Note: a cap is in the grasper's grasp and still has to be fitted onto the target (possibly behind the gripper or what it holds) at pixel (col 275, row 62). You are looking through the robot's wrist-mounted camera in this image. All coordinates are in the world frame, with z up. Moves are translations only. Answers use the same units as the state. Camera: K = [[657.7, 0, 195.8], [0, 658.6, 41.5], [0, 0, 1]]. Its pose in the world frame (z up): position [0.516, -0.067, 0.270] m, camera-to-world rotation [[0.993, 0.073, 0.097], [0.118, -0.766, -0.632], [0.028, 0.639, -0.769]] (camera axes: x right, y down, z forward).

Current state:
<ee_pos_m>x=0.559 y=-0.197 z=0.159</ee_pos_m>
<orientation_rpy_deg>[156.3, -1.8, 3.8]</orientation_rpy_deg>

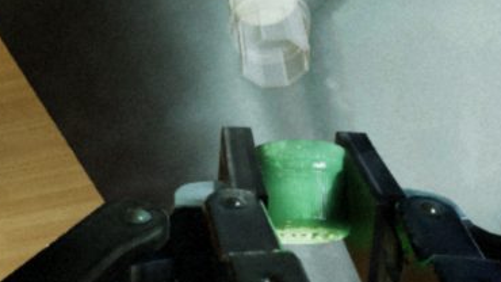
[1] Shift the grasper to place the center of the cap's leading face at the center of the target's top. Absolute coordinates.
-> x=0.558 y=-0.197 z=0.125

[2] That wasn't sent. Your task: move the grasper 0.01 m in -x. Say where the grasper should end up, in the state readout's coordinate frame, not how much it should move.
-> x=0.549 y=-0.197 z=0.159
